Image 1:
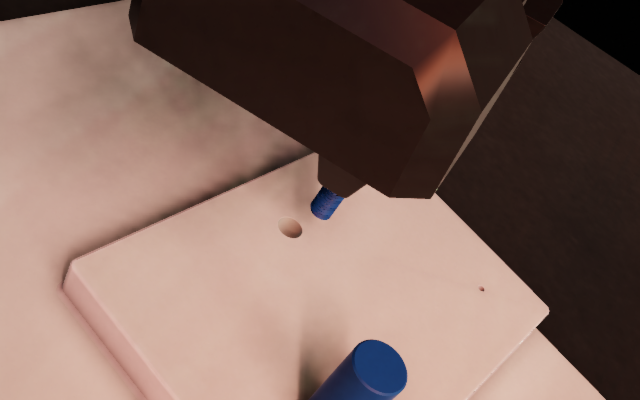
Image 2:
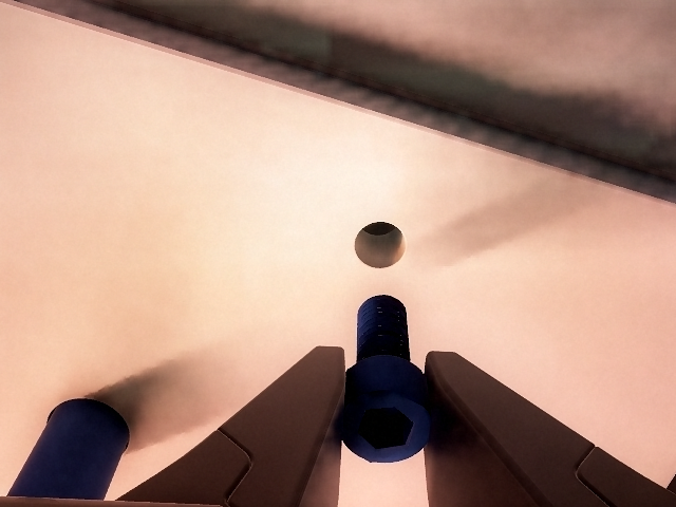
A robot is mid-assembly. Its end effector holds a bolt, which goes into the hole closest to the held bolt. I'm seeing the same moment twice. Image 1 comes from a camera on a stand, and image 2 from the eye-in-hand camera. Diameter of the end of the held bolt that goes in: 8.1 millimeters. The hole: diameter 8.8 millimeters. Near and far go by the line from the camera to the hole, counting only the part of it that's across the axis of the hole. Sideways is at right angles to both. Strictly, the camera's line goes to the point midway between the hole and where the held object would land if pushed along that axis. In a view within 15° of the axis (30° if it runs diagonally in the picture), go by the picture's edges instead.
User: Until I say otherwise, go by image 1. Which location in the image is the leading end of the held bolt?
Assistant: (320, 210)
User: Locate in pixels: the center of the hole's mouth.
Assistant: (290, 227)
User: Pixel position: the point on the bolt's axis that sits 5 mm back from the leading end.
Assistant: (326, 201)
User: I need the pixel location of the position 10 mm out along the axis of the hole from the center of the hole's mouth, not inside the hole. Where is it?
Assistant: (301, 209)
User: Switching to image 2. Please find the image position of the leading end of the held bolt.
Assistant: (381, 313)
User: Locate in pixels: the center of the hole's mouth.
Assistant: (380, 245)
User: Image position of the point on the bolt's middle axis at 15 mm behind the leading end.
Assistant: (383, 368)
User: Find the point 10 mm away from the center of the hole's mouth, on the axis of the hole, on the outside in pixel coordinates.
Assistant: (381, 271)
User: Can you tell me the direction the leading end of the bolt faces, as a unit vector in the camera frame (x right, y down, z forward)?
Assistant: [0.03, -0.46, 0.89]
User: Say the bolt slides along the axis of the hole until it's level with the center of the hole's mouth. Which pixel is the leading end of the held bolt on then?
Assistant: (379, 272)
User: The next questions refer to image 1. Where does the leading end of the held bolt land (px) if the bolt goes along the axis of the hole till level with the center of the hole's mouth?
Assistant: (302, 236)
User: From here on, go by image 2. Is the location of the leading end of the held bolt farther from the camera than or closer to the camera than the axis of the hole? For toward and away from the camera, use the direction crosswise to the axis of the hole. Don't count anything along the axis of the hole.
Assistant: Farther
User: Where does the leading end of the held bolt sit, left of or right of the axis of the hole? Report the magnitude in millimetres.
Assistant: 0.4 mm left
